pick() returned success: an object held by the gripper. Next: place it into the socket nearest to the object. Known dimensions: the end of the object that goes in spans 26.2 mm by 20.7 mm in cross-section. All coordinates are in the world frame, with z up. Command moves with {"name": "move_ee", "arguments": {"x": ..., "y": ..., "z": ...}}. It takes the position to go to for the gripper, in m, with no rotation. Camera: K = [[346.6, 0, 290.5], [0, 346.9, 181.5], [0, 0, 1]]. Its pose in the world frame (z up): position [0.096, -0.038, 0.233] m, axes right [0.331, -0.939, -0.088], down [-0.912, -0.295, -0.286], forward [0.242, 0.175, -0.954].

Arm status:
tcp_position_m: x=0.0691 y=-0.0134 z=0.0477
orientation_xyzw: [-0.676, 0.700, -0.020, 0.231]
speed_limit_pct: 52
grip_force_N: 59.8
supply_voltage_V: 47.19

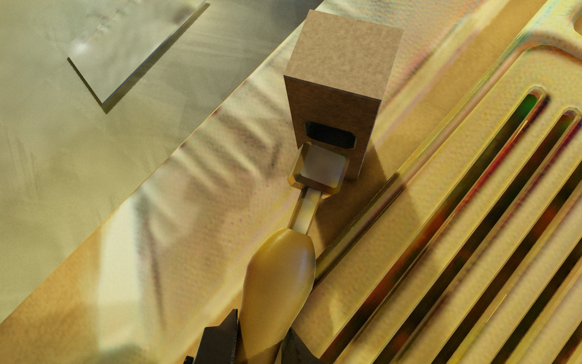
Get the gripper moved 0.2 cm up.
{"name": "move_ee", "arguments": {"x": 0.0691, "y": -0.0134, "z": 0.0497}}
